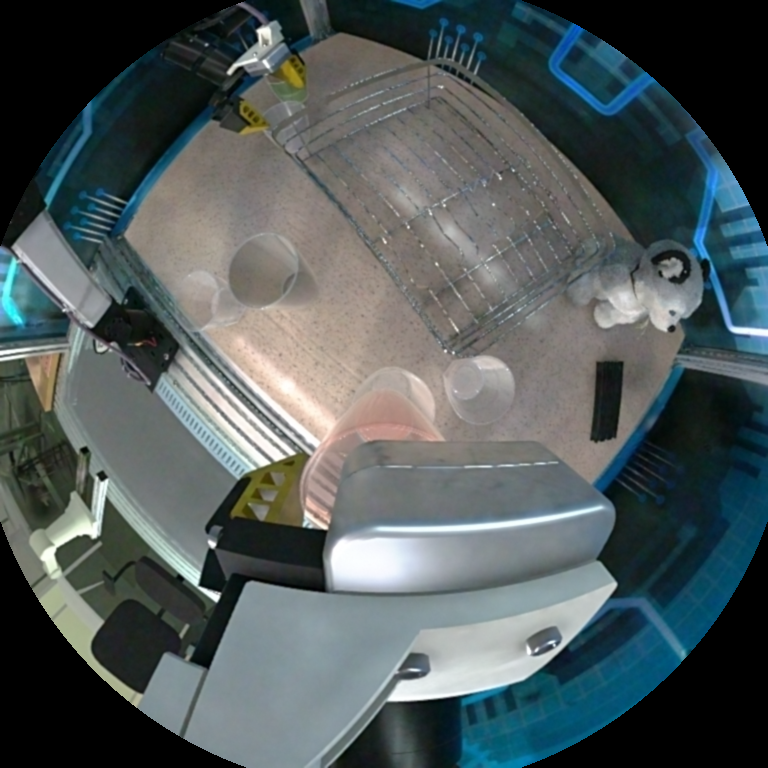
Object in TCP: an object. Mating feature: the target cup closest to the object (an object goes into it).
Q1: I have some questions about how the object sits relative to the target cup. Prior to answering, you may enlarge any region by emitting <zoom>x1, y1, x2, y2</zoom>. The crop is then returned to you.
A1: <zoom>280, 300, 480, 500</zoom>
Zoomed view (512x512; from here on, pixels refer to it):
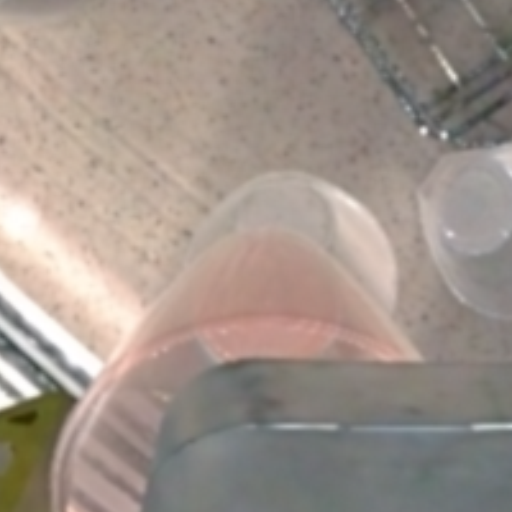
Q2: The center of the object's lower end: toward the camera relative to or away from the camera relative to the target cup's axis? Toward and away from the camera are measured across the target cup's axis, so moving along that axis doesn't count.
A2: away
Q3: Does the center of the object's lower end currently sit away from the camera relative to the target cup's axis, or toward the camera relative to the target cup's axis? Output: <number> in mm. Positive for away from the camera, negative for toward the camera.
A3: 3.4
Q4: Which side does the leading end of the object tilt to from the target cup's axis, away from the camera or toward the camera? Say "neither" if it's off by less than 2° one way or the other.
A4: neither
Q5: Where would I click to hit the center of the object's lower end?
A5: (265, 302)
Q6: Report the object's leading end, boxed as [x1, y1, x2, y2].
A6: [186, 225, 344, 375]
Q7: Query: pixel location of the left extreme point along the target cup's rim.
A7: (186, 288)
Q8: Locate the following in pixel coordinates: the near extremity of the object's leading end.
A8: (264, 225)
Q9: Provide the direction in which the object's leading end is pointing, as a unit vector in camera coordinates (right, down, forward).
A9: [0.00, -0.18, 0.98]
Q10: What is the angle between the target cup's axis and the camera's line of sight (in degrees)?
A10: 15°
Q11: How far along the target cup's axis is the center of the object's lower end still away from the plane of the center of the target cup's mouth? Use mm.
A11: Can't tell exactly from this far: about 0 to 28 mm. A closer look would help.
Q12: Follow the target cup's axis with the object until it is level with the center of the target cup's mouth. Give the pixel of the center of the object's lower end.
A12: (265, 296)
